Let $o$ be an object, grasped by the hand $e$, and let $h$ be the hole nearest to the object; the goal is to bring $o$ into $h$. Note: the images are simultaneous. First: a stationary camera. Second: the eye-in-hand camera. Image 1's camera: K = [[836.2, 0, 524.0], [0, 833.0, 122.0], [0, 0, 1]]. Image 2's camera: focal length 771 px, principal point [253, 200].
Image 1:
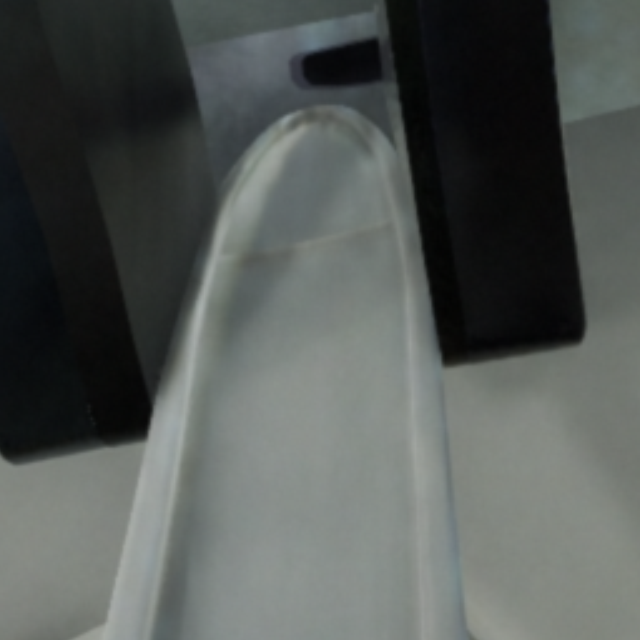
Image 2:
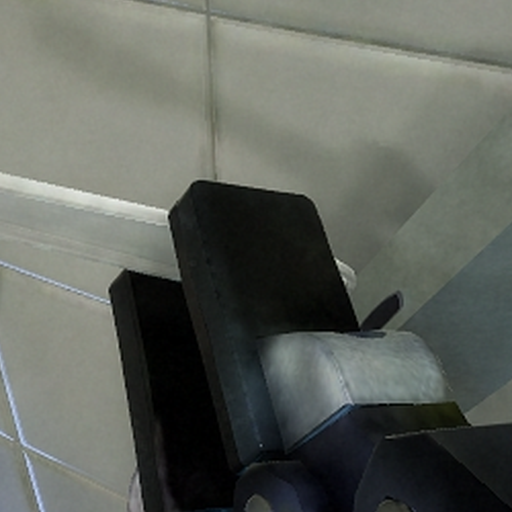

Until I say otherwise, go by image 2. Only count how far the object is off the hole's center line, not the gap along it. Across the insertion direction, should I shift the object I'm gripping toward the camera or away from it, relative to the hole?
I should shift it away from the camera.
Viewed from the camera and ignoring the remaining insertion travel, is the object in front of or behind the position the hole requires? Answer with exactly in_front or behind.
in_front
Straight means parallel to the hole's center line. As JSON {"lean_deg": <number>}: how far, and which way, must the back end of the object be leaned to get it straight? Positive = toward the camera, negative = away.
{"lean_deg": -7}
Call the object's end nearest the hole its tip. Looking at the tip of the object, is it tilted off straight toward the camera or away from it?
Away
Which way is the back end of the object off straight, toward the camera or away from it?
Toward the camera, by 7°.
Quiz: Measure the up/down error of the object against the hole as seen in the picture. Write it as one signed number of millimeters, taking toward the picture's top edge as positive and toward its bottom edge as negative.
+5.0 mm
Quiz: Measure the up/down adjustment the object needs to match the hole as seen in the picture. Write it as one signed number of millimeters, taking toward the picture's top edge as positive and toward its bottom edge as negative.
-5.0 mm
